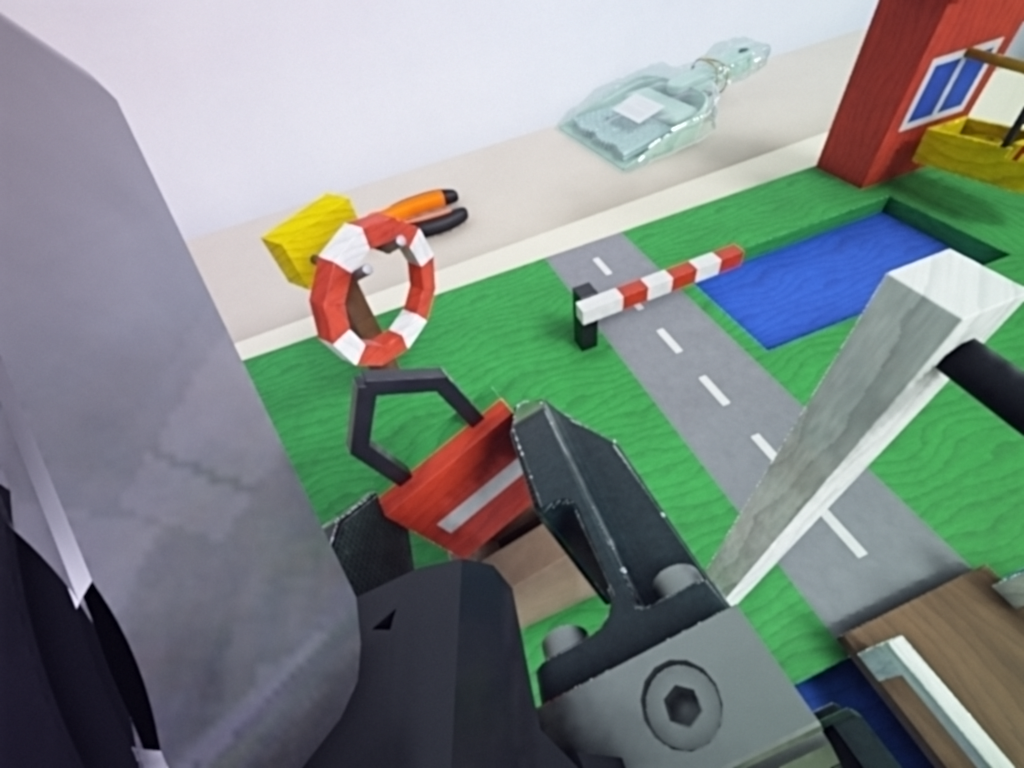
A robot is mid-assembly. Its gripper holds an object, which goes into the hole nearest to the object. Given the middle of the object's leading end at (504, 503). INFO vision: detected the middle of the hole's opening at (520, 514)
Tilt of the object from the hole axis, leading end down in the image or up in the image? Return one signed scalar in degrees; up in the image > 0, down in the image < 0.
-5
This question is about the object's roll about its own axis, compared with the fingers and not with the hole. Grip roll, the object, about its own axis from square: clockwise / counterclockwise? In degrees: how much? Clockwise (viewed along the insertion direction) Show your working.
Across its leading end, its midline runs from (455, 544) to (553, 463)
Square in the fingers, that would run from (451, 532) to (559, 473)
So it's rolled about 12° counterclockwise
Answer: 12 degrees counterclockwise
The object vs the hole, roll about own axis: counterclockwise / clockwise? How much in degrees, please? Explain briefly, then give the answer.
Across its leading end, its midline runs from (455, 544) to (553, 463)
Matched to the hole, that would run from (451, 533) to (558, 472)
So it's rolled about 11° counterclockwise
Answer: 11 degrees counterclockwise
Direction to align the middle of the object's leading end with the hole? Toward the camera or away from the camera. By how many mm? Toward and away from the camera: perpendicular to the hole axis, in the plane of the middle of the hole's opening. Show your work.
Leading end at (504, 503), hole at (520, 514)
Gap along the axis ≈ 12.6 mm
Pushed straight in, it lands at (522, 514)
Its miss has a component of 2.1 px toward the camera
Scale that way ≈ 2.69 px/mm
Offset = 2.1 / 2.69 = 0.8 mm
Answer: 0.8 mm away
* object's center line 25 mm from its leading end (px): (465, 469)
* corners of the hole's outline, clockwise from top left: (465, 526), (562, 465), (581, 500), (477, 563)
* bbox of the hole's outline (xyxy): [465, 465, 581, 563]
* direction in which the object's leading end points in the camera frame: [0.40, 0.55, 0.73]
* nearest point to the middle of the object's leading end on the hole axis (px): (502, 503)
